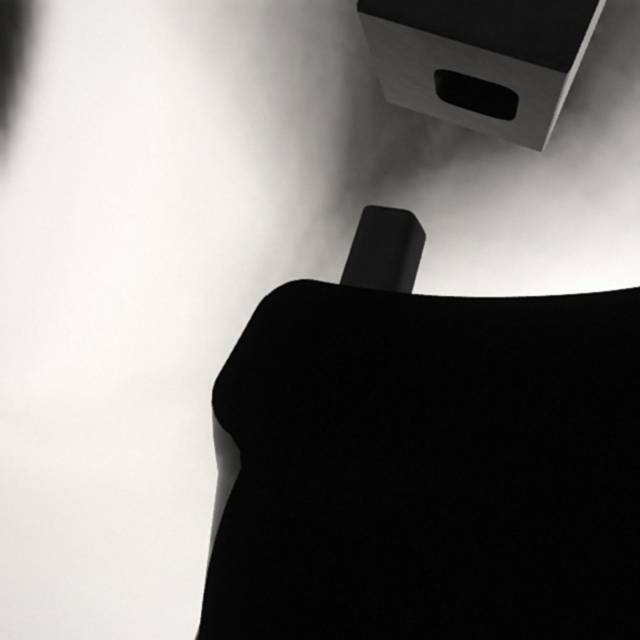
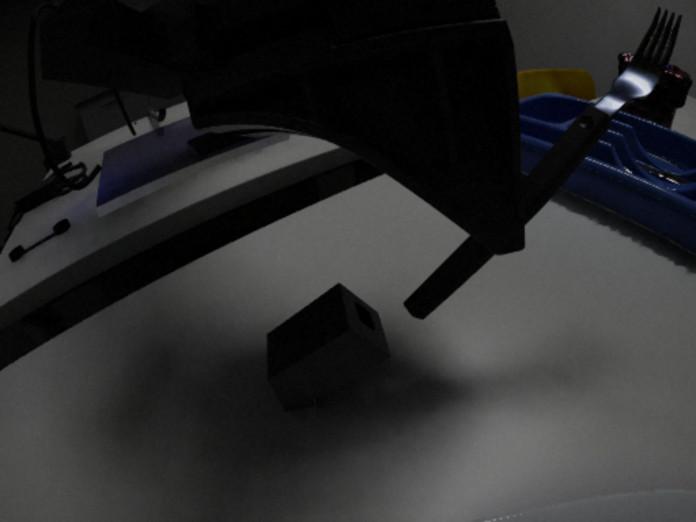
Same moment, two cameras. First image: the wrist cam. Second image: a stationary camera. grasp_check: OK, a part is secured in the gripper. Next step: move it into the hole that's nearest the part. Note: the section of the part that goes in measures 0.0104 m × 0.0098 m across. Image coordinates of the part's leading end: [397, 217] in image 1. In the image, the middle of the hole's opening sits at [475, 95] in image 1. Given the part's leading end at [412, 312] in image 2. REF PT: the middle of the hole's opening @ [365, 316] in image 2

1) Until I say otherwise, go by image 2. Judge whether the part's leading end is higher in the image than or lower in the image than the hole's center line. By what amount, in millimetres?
Lower, 9 mm

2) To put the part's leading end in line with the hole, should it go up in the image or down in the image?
Up

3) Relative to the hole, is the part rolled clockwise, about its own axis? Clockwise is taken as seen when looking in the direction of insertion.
No

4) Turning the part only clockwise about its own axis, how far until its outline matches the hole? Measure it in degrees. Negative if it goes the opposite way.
13

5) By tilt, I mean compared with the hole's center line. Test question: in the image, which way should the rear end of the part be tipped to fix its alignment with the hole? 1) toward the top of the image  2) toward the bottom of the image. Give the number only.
2

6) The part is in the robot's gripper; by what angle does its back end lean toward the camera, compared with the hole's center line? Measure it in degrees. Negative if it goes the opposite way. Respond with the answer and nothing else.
0

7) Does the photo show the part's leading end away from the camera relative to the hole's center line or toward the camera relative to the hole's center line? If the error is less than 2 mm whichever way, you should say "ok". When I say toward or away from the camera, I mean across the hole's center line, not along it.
Away

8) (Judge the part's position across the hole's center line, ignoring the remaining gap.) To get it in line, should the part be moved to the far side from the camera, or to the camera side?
To the camera side, 3 mm.
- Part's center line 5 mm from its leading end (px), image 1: [388, 250]
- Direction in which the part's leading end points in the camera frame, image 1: [0.29, -0.95, 0.11]
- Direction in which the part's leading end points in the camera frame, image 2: [-0.66, 0.70, 0.27]
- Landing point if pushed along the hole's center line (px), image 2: [379, 333]
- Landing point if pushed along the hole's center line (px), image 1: [442, 108]
